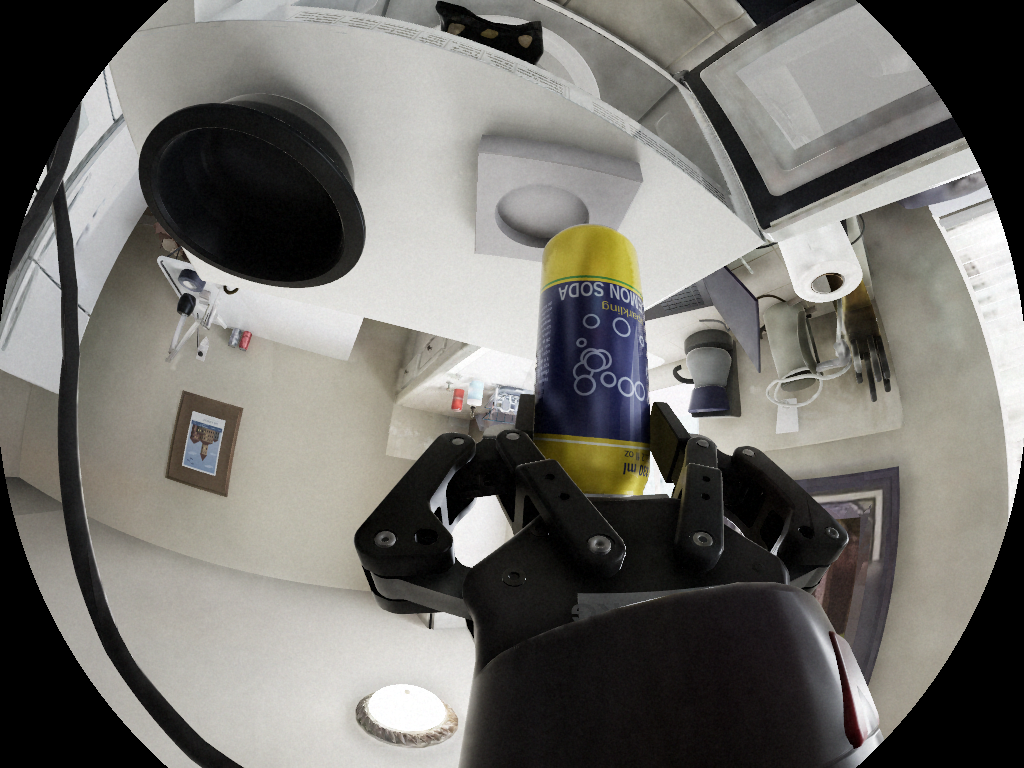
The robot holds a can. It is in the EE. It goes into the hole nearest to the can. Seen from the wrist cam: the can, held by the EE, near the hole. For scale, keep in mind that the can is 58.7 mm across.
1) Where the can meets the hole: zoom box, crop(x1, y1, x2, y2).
crop(420, 160, 870, 610)
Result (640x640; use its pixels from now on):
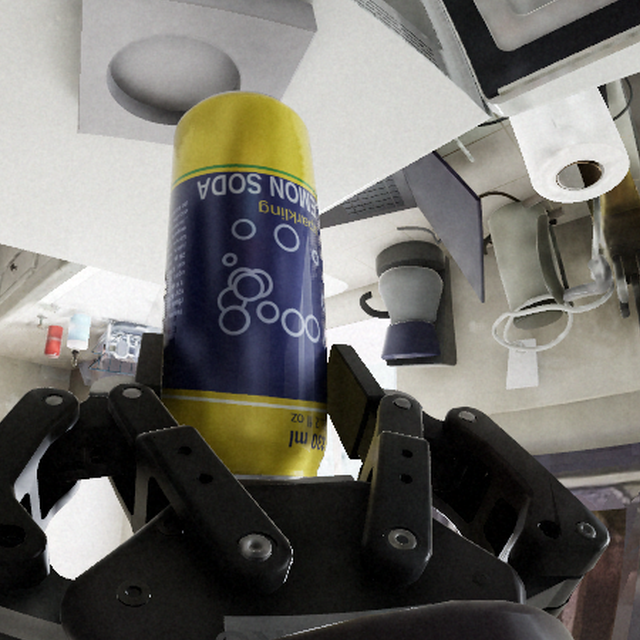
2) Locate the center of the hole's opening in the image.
(173, 83)
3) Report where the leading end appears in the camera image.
(241, 129)
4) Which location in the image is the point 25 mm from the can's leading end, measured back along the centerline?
(242, 175)
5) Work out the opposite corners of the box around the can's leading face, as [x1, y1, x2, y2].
[183, 88, 299, 164]
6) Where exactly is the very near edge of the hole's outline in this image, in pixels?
(169, 33)
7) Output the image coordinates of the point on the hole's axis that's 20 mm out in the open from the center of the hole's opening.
(171, 114)
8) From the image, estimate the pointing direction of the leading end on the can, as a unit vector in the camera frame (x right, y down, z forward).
[0.09, -0.94, 0.33]
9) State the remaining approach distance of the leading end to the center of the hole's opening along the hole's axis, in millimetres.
27 mm
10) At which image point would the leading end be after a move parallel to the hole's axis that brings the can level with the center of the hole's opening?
(240, 86)
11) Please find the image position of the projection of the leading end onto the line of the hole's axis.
(170, 126)
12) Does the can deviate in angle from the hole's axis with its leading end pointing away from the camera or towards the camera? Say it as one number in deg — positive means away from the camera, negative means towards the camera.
1
